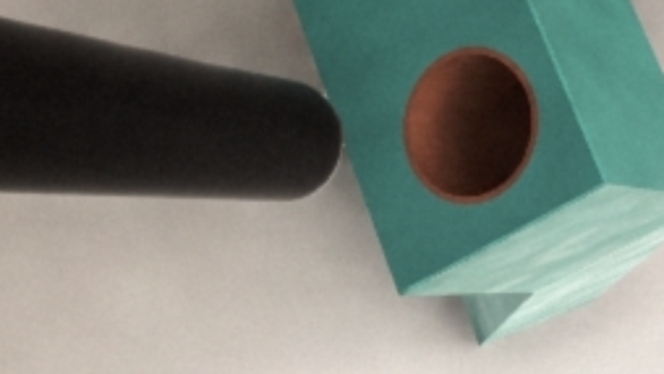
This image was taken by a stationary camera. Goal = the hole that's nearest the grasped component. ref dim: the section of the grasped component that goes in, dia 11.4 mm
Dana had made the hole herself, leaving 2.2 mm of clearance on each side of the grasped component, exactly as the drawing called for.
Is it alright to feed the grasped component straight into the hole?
Not yet. Move the grasped component 4.4 mm up in the image. Then push it straight in.
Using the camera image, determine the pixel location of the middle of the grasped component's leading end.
(308, 144)
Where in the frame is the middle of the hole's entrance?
(468, 125)
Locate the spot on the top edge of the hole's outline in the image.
(479, 54)
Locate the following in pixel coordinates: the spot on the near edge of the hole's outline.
(530, 134)
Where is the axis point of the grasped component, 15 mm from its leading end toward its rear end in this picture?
(193, 130)
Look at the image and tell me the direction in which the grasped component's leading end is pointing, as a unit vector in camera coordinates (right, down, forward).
[0.50, 0.07, 0.86]
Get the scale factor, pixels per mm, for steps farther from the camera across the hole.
7.6
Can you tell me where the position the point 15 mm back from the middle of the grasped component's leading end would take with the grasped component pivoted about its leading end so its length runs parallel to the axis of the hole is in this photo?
(192, 128)
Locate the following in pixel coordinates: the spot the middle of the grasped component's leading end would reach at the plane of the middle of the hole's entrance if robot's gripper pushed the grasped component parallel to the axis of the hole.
(469, 165)
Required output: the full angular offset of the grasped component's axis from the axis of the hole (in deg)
1
